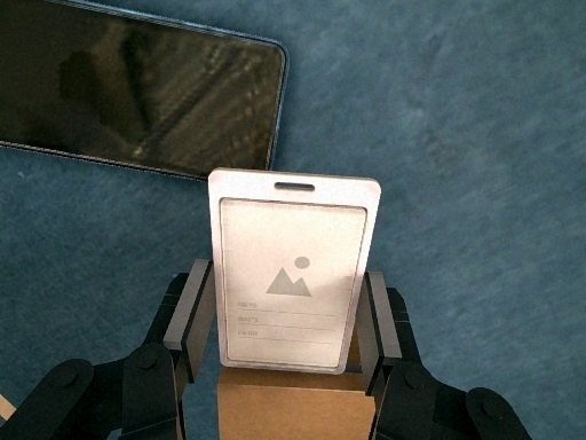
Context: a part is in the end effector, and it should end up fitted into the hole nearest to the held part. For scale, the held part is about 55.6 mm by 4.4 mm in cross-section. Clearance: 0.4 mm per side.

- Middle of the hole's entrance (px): [307, 366]
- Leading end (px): [282, 367]
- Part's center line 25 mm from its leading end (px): [285, 327]
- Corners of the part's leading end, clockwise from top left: [224, 358], [341, 367], [342, 375], [222, 366]
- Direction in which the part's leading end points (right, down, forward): [-0.06, 0.87, 0.50]
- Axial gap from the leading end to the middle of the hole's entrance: 1.7 mm
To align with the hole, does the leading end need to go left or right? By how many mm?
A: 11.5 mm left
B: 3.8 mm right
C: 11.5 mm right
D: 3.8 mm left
C
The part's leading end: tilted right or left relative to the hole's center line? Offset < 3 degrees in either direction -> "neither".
neither
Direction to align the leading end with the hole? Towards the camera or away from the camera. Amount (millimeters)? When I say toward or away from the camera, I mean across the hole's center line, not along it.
3.3 mm away
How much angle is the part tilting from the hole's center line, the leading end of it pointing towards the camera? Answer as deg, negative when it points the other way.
-9.1
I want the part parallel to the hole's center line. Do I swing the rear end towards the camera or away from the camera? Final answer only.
Away
